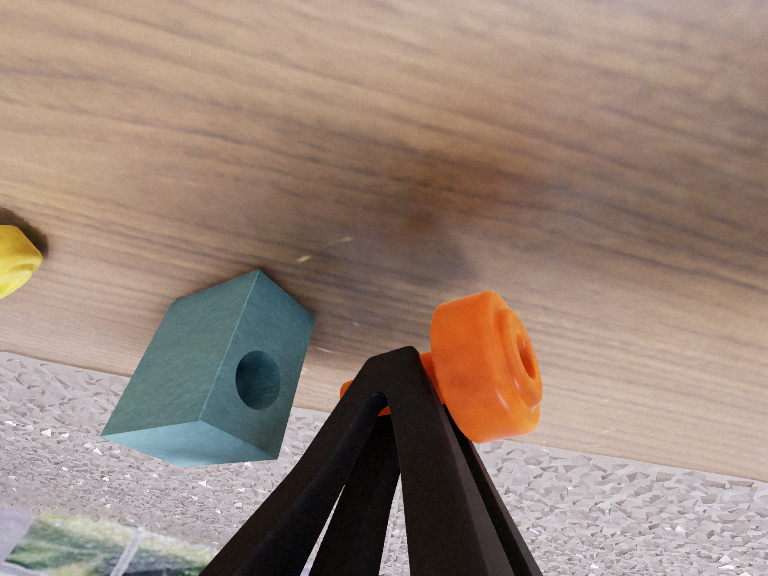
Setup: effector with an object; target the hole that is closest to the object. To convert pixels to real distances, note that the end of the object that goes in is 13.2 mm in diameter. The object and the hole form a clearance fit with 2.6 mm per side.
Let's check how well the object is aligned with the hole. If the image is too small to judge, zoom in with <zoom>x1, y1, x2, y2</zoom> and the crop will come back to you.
<zoom>170, 196, 550, 576</zoom>
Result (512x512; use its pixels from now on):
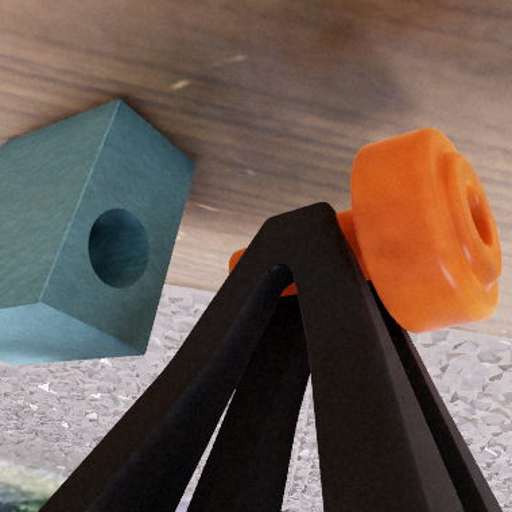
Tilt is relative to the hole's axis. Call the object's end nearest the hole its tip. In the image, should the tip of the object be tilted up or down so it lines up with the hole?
up
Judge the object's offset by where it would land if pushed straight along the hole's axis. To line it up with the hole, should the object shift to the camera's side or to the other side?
the camera's side
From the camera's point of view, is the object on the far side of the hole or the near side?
The far side
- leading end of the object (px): [242, 273]
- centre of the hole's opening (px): [120, 247]
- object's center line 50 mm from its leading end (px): [478, 213]
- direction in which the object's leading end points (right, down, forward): [-0.83, 0.32, 0.46]
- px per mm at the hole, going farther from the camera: 3.3
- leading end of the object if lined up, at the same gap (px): [227, 225]
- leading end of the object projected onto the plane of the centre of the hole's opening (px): [133, 290]
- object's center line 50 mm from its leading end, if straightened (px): [485, 235]
